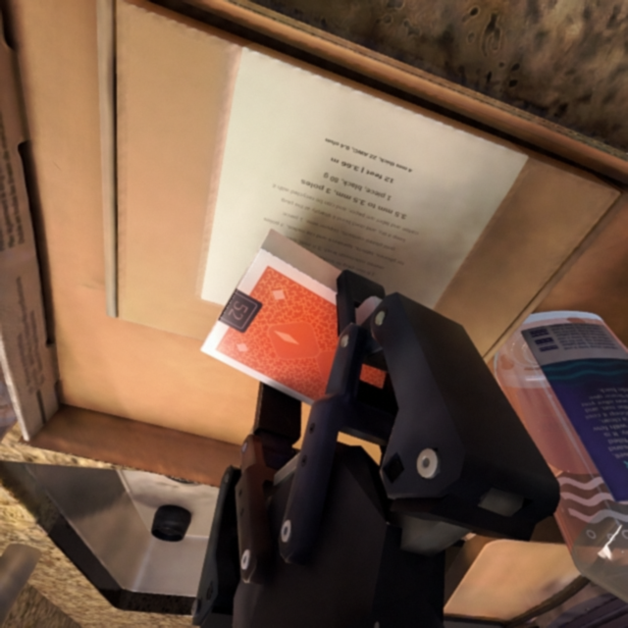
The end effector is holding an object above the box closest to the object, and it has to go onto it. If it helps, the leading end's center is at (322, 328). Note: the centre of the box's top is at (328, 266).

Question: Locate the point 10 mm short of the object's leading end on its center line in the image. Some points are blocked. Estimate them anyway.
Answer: (319, 342)
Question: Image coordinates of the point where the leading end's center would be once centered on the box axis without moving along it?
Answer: (326, 301)
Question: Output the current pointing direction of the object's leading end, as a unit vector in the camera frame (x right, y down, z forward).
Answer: [0.12, -0.59, 0.80]
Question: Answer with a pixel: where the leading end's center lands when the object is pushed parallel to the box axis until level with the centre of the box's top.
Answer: (324, 292)
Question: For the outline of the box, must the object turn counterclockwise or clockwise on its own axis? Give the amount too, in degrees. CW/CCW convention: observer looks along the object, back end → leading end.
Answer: 14° counterclockwise
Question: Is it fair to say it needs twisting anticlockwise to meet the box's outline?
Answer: Yes
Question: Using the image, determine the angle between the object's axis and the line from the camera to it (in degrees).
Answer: 39
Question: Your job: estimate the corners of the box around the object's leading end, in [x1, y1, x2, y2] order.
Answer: [212, 227, 441, 403]
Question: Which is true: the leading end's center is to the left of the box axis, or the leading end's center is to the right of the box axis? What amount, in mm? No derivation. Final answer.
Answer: 1.0 mm left
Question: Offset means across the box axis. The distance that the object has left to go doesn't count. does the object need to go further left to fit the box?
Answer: no
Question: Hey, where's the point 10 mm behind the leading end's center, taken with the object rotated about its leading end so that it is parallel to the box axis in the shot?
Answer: (321, 342)
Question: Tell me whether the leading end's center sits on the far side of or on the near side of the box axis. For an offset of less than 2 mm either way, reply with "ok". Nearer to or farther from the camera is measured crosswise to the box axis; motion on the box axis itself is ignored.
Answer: far side
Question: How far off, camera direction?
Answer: 17.1 mm too far from the camera.
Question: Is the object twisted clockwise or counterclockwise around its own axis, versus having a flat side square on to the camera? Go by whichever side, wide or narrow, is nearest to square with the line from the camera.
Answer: clockwise
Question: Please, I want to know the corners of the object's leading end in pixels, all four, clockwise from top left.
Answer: (271, 227), (441, 332), (359, 403), (212, 326)
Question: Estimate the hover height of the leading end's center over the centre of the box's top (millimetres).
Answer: 31.2
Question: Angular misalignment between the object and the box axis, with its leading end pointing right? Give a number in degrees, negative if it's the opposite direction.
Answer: +4
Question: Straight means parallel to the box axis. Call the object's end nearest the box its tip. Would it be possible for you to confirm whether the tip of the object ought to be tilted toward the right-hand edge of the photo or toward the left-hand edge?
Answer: It ought to be tilted toward the left-hand edge.
